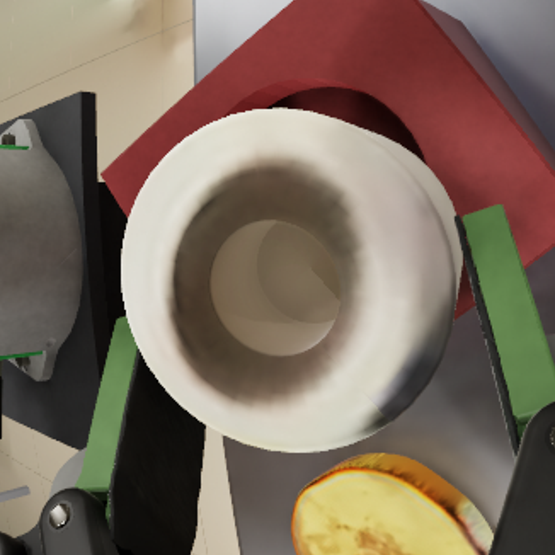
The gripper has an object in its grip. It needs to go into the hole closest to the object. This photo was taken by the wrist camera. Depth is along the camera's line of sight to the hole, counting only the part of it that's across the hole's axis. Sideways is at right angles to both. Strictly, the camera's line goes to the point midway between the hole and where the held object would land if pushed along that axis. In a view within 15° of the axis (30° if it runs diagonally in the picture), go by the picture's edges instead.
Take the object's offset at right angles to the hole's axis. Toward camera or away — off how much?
3 mm toward the camera.
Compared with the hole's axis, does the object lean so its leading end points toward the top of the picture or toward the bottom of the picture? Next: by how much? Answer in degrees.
1° down
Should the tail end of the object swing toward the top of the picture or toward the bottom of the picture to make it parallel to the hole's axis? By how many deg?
1° down
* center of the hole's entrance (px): (306, 205)
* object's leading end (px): (337, 252)
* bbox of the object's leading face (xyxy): [221, 127, 462, 371]
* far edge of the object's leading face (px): (232, 297)
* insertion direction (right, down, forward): [0.19, 0.02, 0.98]
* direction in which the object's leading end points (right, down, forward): [0.18, 0.04, 0.98]
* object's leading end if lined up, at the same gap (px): (301, 206)
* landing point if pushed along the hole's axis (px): (341, 250)
